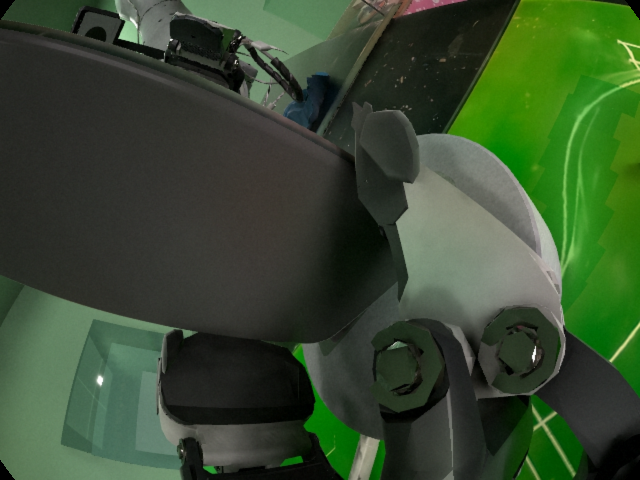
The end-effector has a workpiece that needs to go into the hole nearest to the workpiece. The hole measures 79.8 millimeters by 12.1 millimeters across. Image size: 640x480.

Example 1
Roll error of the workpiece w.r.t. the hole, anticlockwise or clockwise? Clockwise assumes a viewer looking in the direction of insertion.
clockwise
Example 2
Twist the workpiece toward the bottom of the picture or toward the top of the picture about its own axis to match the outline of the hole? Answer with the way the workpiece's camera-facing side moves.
up
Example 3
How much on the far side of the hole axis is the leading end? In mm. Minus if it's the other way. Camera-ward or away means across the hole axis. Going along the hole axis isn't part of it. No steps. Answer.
-3.7
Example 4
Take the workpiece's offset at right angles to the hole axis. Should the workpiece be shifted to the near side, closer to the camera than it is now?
No
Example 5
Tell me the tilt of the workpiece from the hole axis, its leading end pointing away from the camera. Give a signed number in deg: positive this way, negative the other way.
6.1
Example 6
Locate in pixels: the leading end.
(375, 289)
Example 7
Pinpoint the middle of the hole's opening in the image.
(376, 276)
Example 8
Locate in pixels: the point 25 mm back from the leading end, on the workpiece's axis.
(328, 278)
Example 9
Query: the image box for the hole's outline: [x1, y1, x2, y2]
[326, 190, 442, 345]
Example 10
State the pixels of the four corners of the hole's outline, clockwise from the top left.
(424, 190), (442, 203), (333, 345), (326, 326)
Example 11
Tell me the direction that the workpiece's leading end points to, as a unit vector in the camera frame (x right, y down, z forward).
[0.79, 0.27, 0.56]
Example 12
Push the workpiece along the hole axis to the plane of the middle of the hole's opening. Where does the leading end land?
(379, 290)
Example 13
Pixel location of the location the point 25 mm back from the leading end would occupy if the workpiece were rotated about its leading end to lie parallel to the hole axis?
(324, 276)
